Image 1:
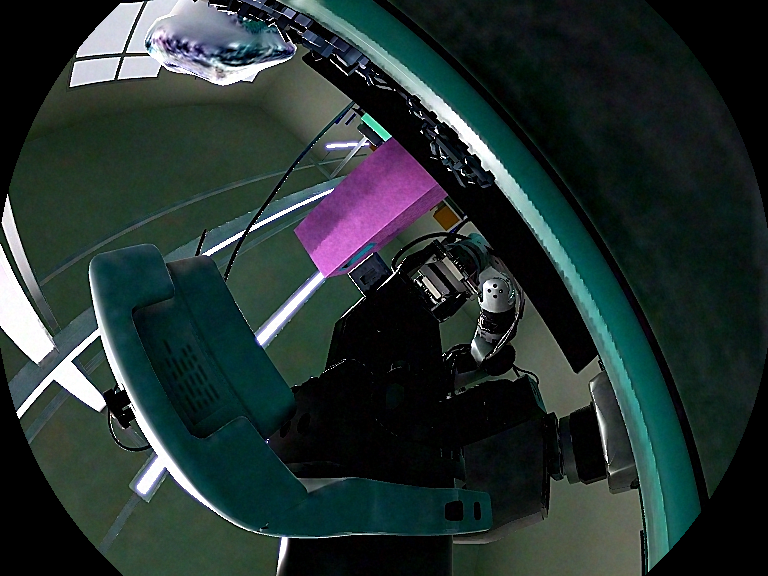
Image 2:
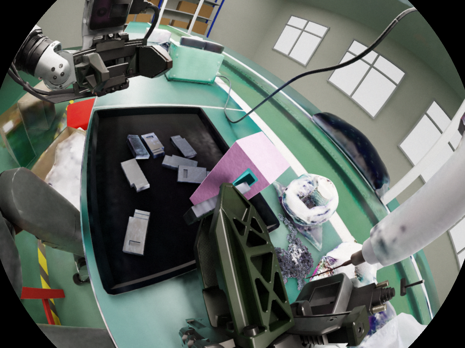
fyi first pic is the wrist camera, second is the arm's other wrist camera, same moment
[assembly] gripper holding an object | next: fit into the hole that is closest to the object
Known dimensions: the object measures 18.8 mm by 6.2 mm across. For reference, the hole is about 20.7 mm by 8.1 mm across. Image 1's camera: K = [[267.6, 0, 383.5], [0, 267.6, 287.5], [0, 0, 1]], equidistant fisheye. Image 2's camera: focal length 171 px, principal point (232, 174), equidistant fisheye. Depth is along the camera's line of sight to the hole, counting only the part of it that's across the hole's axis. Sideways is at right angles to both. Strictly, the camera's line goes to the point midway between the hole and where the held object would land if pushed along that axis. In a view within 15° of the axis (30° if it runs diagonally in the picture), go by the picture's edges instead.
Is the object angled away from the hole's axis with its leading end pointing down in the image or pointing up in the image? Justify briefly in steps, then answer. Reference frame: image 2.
Leading end at (240, 191)
30 mm back along its center line: (205, 209)
If it were straight, that would be at (208, 215)
The difference has a component of 6.5 px up in the image
At about 1.8 px/mm, that's 6.5 / 1.8 = 3.6 mm
Its back end leans asin(3.6 / 30) = 7° that way, so its leading end points down in the image
Answer: Down

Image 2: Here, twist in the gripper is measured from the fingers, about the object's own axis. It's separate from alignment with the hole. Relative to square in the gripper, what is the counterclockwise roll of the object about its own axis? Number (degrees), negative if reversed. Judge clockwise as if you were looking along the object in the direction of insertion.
-5

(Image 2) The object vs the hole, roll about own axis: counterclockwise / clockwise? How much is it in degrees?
0°
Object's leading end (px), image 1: (361, 262)
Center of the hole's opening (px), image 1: (357, 257)
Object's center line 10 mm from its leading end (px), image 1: (373, 277)
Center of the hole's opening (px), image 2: (242, 183)
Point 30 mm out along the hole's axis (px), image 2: (212, 204)
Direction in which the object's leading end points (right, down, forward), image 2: [0.68, -0.27, 0.69]
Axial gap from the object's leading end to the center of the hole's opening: 4.9 mm
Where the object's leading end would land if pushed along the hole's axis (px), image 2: (244, 188)
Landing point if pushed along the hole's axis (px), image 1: (356, 255)

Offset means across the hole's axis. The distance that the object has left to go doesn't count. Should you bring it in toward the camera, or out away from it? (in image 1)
Out away from it

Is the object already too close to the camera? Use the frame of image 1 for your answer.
Yes
